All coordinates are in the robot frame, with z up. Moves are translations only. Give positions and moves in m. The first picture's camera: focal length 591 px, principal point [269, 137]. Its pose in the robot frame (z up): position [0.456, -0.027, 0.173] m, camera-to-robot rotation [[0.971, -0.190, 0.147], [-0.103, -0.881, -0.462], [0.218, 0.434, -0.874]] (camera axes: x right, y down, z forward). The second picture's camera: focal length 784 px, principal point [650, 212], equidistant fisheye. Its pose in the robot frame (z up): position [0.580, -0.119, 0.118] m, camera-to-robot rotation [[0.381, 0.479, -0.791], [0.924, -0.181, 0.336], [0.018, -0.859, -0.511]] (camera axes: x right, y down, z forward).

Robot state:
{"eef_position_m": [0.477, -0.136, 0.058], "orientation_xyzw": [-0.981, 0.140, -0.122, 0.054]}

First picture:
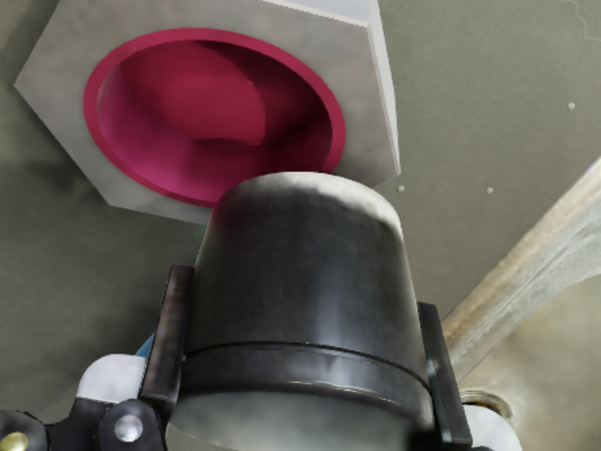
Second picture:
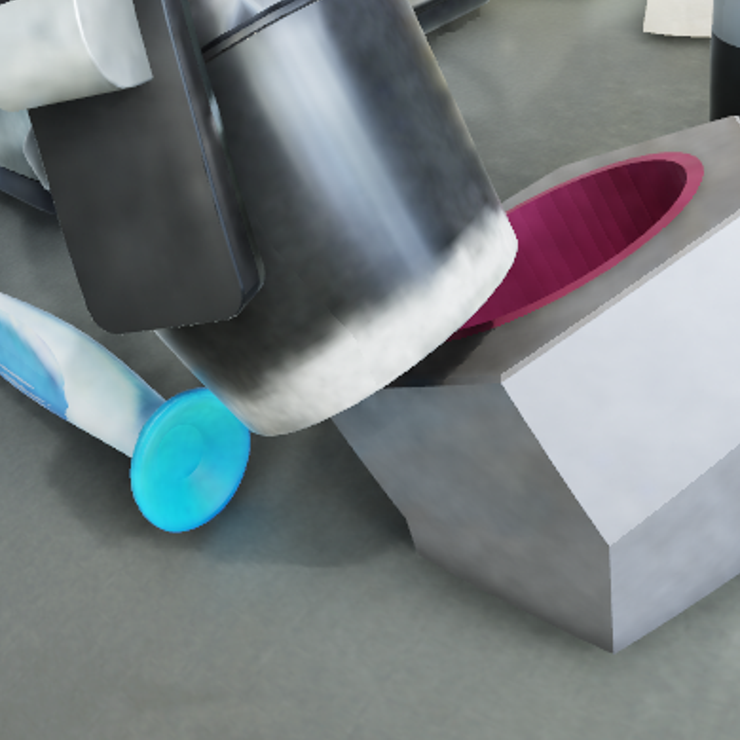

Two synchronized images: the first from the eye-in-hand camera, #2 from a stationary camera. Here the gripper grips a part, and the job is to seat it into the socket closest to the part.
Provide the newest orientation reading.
[-0.981, 0.140, -0.122, 0.054]
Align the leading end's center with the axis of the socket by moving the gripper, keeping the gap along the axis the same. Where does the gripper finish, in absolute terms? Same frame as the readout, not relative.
[0.455, -0.107, 0.061]
